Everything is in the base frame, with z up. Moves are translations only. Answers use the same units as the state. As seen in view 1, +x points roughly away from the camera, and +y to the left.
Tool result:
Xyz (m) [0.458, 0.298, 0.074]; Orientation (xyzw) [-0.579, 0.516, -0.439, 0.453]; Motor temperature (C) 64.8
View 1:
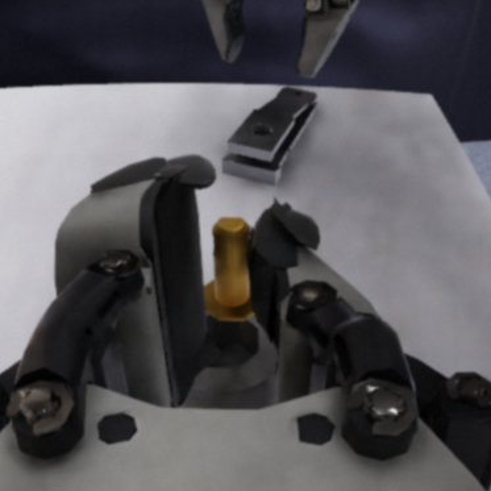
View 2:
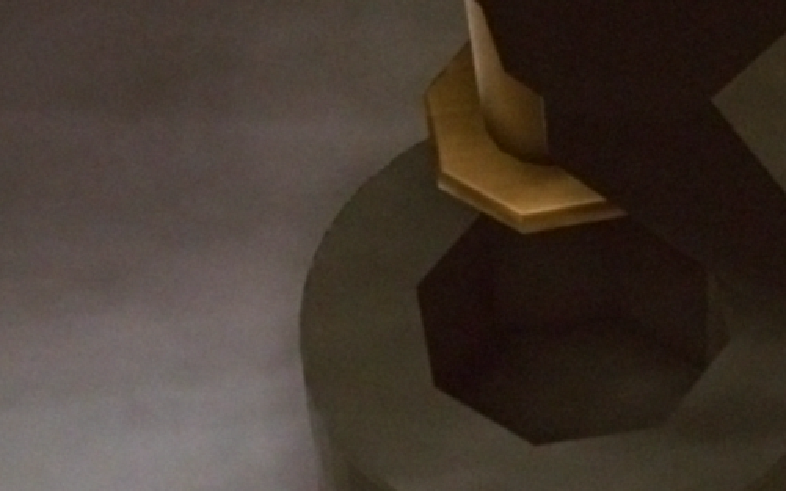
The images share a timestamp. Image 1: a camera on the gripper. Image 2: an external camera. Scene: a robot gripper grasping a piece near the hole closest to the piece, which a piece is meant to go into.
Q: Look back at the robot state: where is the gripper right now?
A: [0.458, 0.298, 0.074]
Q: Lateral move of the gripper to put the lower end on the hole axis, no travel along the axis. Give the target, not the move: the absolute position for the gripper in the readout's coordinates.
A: [0.458, 0.301, 0.074]
